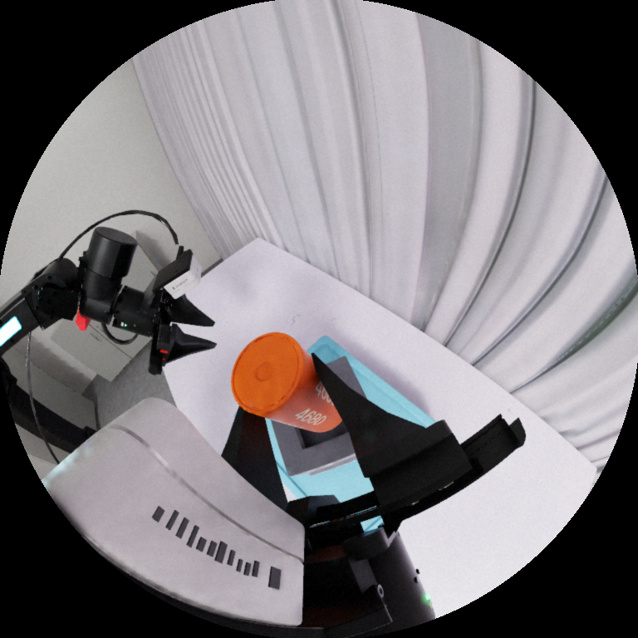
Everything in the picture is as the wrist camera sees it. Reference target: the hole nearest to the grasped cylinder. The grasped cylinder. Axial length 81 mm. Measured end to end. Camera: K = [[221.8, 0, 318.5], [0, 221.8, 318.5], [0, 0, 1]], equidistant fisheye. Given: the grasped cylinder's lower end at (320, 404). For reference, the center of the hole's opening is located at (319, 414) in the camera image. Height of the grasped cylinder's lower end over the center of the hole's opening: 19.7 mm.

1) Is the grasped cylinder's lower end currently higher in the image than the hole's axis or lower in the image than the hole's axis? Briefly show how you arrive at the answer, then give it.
Bottom at (320, 404), hole at (319, 414)
Gap along the axis ≈ 19.7 mm
Pushed straight in, it lands at (324, 409)
Its miss has a component of 4.3 px up in the image
Scale that way ≈ 1.06 px/mm
Offset = 4.3 / 1.06 = 4.1 mm
Answer: Higher
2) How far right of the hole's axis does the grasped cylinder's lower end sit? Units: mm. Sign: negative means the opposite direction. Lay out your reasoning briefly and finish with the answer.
Bottom at (320, 404), hole at (319, 414)
Gap along the axis ≈ 19.7 mm
Pushed straight in, it lands at (324, 409)
Its miss has a component of 5.6 px right
Scale that way ≈ 1.11 px/mm
Offset = 5.6 / 1.11 = 5.0 mm
Answer: 5.0
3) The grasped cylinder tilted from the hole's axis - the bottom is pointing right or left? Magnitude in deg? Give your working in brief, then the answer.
Bottom at (320, 404)
50 mm back along its center line: (291, 387)
If it were straight, that would be at (306, 384)
The difference has a component of 16.0 px left
At about 1.56 px/mm, that's 16.0 / 1.56 = 10.3 mm
Its upper end leans asin(10.3 / 50) = 12° that way, so its bottom points right
Answer: 12° right
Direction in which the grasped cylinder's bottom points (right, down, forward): [0.38, 0.54, 0.76]
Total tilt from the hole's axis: 12°
